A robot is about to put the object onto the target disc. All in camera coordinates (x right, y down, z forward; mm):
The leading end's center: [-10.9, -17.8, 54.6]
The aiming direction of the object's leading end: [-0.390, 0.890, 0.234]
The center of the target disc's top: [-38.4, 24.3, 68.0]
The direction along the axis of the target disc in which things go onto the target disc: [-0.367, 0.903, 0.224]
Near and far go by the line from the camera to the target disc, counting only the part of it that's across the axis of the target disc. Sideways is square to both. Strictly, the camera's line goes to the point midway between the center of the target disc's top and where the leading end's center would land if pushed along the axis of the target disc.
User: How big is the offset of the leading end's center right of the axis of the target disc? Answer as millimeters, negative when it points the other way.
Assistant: 8.3
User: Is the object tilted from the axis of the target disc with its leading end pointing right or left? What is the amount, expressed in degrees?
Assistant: left, 1°
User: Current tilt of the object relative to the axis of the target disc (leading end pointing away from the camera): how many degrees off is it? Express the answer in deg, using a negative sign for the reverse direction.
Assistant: 1
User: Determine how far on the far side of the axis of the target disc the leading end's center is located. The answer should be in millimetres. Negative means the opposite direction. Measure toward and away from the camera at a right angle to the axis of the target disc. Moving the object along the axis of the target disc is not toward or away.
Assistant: -5.4
